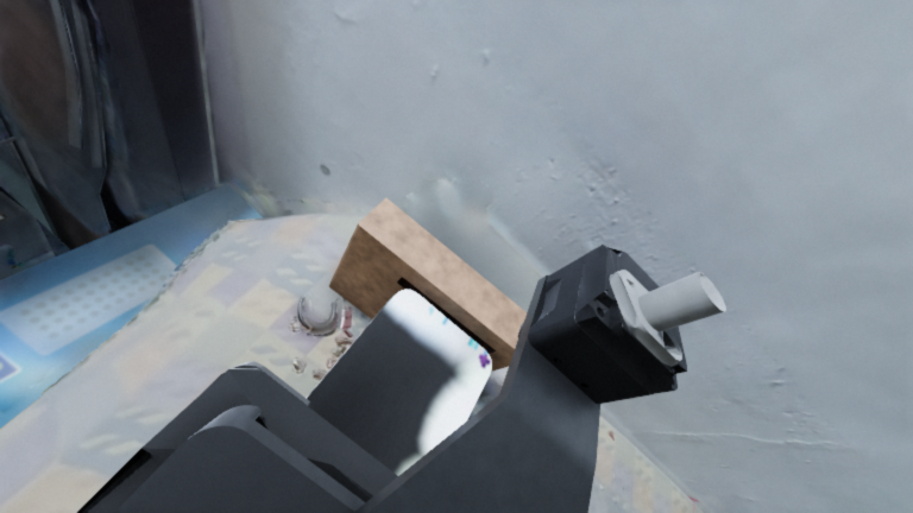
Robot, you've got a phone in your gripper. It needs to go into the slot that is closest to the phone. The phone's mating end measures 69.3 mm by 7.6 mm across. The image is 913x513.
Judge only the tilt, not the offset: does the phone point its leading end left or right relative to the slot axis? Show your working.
Leading end at [449, 322]
50 mm back along its center line: [396, 403]
If it were straight, that would be at [403, 405]
The difference has a component of 6.8 px left
At about 2.11 px/mm, that's 6.8 / 2.11 = 3.2 mm
Its back end leans asin(3.2 / 50) = 4° that way, so its leading end points right
Answer: right

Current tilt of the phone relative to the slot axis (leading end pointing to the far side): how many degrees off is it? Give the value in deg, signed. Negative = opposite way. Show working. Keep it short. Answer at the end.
If it were straight, the phone would be seen about 60° from end-on
It's seen about 67° from end-on
Its back end leans 67 - 60 = 7° to the far side, so its leading end points to the near side
Answer: -7

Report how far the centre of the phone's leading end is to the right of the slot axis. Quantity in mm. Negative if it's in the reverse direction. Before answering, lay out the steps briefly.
Leading end at [449, 322], slot at [446, 316]
Gap along the axis ≈ 3.2 mm
Pushed straight in, it lands at [452, 318]
Its miss has a component of 5.6 px right
Scale that way ≈ 1.73 px/mm
Offset = 5.6 / 1.73 = 3.2 mm
Answer: 3.2

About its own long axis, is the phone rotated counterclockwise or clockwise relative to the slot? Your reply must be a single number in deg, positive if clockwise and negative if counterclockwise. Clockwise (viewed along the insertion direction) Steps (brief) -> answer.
Across its leading end, its midline runs from [410, 289] to [488, 354]
Matched to the slot, that would run from [410, 289] to [488, 354]
So it's rolled about 0°
Answer: 0
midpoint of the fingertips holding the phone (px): [335, 486]
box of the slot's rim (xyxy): [396, 276, 496, 354]
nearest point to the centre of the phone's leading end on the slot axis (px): [444, 321]
